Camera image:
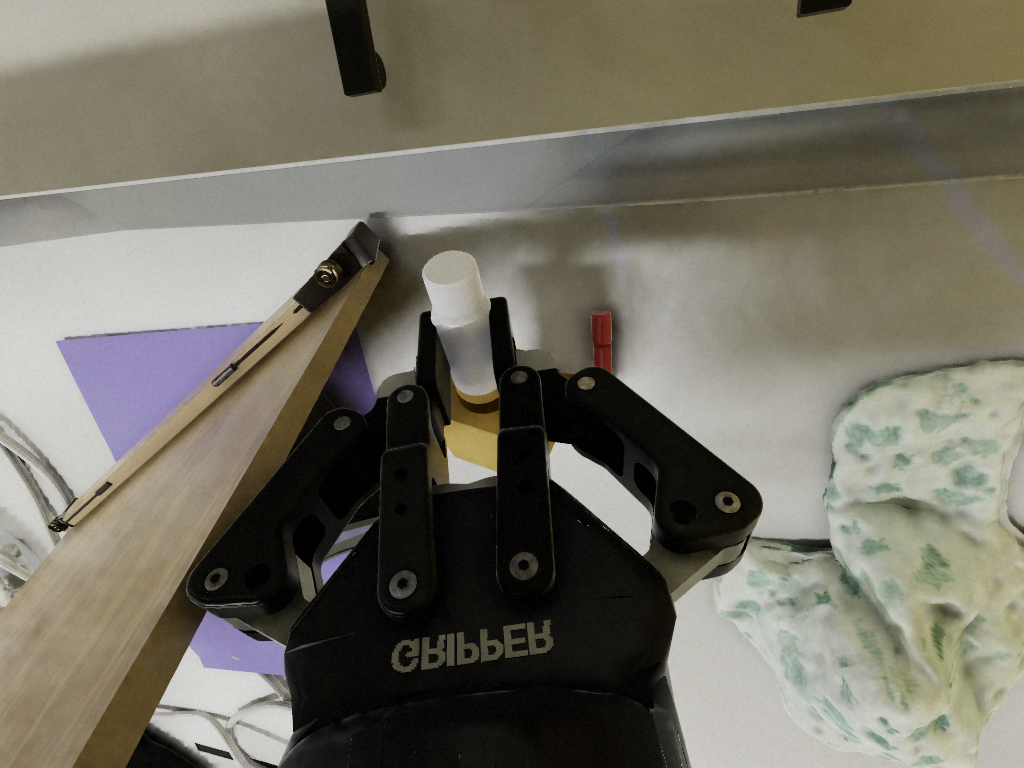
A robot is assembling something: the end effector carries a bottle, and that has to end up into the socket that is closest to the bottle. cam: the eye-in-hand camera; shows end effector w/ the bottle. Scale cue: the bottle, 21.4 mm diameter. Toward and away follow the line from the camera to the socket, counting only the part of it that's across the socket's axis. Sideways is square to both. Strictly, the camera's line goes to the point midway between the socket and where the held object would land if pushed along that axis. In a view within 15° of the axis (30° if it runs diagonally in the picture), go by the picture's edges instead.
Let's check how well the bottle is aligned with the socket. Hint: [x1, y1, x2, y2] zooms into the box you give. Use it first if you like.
[330, 230, 540, 440]
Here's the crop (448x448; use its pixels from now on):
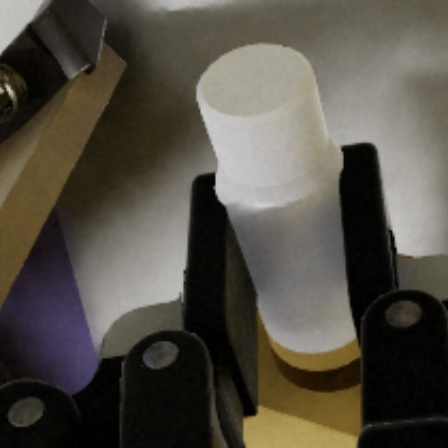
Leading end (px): [325, 329]
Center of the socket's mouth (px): [337, 331]
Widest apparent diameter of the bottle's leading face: 108 px
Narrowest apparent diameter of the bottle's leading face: 85 px
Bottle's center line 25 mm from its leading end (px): [301, 246]
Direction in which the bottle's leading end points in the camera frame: [0.12, 0.58, 0.80]
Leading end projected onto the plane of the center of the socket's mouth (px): [328, 334]
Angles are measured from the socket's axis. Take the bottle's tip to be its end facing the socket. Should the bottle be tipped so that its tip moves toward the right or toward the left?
Its tip should move toward the right.
